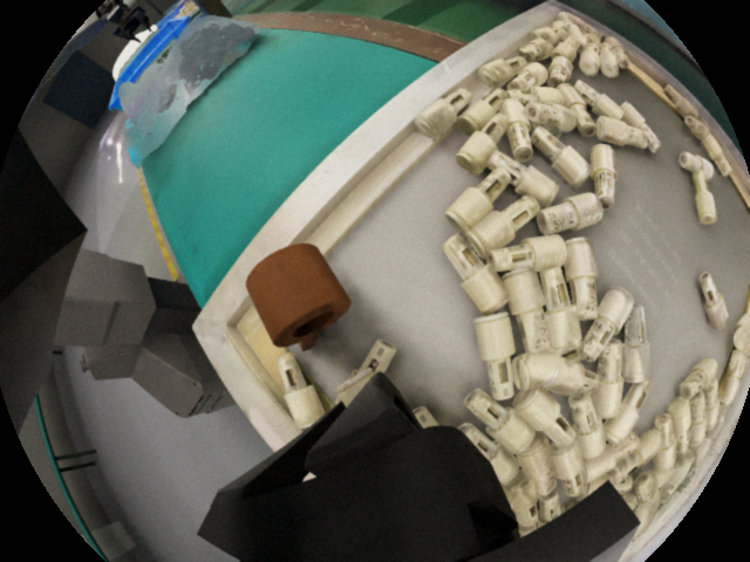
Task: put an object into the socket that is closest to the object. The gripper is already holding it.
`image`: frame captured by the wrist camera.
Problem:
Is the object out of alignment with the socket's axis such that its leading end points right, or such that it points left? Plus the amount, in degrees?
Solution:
0°

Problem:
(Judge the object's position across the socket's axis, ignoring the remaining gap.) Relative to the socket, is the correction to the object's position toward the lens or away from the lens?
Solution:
Toward the lens

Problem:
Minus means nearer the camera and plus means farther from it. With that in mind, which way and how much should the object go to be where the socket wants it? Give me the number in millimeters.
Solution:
-3 mm

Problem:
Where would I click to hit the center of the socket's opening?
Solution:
[313, 324]

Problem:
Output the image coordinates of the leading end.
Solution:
[352, 377]

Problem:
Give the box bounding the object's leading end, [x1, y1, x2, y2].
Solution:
[334, 366, 370, 388]

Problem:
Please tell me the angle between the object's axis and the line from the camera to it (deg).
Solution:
89

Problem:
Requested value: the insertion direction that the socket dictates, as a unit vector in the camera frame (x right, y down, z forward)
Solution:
[-0.55, -0.80, 0.26]

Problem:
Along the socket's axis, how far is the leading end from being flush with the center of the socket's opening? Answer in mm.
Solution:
29 mm

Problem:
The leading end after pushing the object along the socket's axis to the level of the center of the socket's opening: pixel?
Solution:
[319, 323]

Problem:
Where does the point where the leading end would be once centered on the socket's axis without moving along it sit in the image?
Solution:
[347, 380]
